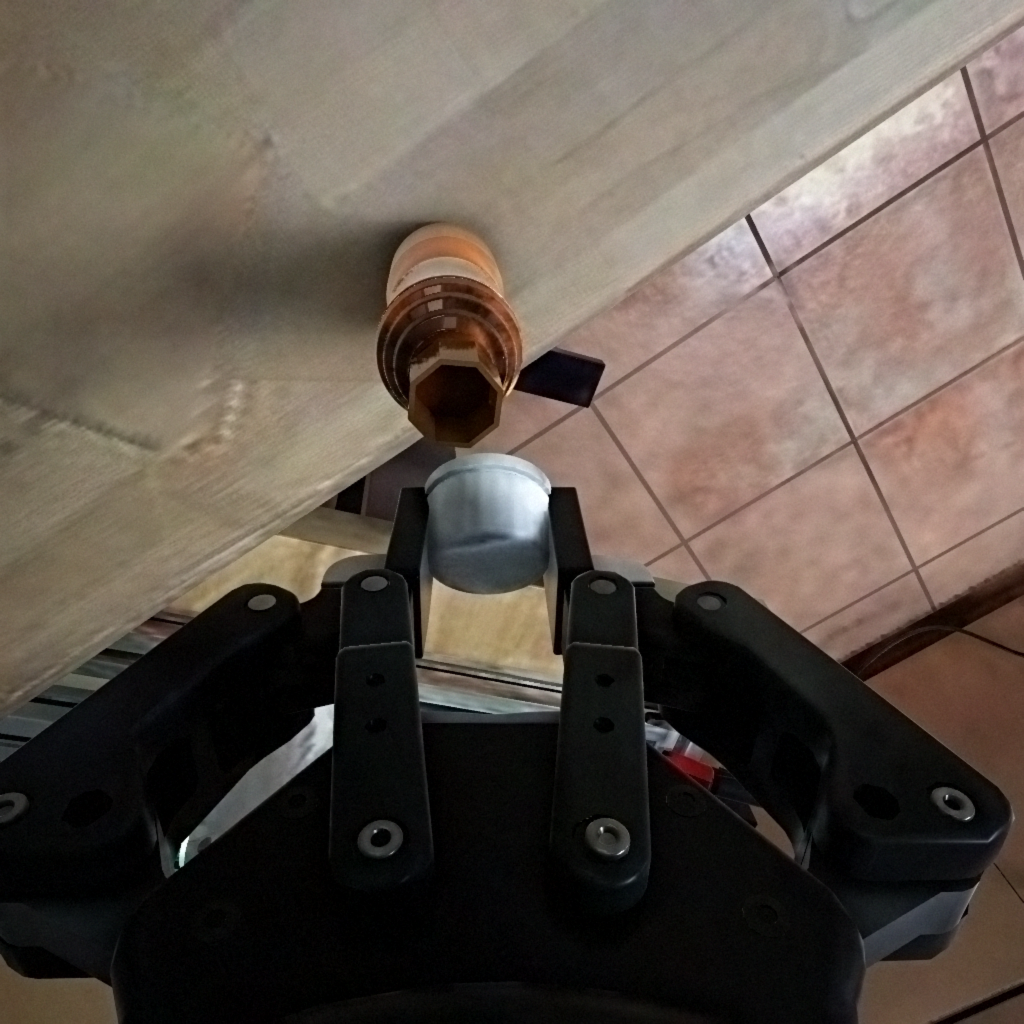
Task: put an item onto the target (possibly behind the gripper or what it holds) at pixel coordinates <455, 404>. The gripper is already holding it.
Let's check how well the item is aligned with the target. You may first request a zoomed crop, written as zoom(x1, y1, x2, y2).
zoom(380, 260, 710, 590)
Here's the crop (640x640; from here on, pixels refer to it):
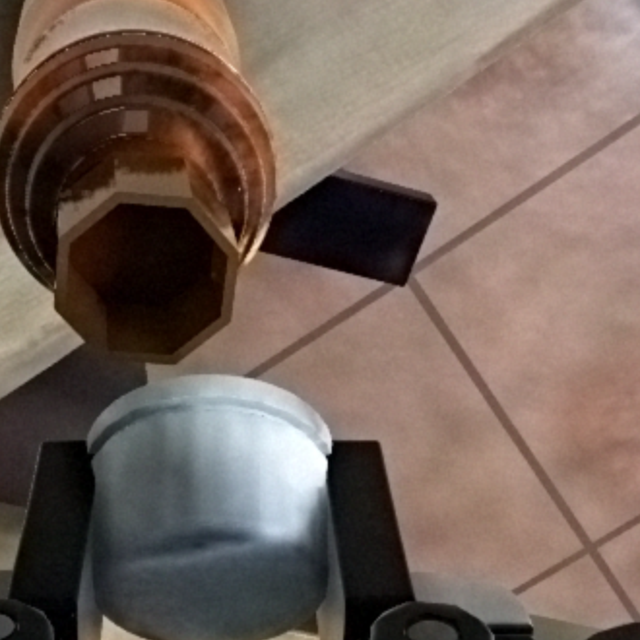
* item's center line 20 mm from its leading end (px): [210, 593]
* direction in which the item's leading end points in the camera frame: [-0.02, -0.81, 0.58]
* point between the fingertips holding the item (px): [209, 511]

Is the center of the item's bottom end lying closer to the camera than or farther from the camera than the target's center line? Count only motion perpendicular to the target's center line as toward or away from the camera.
farther

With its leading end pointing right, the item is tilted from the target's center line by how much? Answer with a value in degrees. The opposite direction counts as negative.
7

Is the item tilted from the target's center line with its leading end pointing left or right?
right
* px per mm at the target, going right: 8.0
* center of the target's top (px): [146, 280]
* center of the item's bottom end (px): [209, 451]
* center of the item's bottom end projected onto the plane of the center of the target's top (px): [198, 384]
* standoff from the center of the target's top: 18.7 mm

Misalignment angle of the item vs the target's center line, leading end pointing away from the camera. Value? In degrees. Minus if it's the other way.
-25
